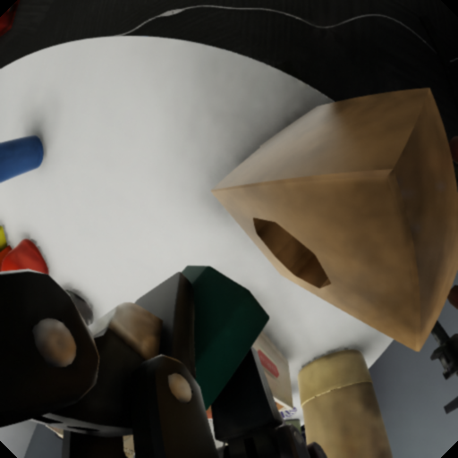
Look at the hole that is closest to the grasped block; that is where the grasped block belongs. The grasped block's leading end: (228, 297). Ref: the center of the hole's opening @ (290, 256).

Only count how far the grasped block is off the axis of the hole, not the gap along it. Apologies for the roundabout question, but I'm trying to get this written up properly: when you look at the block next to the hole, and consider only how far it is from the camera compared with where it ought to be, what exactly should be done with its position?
Move it closer to the camera
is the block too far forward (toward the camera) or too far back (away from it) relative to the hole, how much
too far back, 4.1 mm
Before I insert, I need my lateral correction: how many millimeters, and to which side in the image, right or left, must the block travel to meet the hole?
6.4 mm, right
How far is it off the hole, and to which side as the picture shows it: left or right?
6.4 mm to the left
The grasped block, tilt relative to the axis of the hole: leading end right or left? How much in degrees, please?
Left, 9°
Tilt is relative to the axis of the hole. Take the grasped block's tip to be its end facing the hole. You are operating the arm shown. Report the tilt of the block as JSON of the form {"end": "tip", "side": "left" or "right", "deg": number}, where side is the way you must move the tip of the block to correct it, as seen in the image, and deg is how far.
{"end": "tip", "side": "right", "deg": 9}
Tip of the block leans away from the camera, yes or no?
Yes
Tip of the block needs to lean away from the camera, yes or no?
No
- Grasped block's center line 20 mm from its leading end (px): (198, 336)
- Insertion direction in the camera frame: [0.71, -0.69, 0.15]
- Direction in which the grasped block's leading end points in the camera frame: [0.56, -0.62, 0.55]
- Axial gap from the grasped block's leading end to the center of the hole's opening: 28.9 mm
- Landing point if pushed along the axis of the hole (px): (277, 247)
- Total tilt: 25°
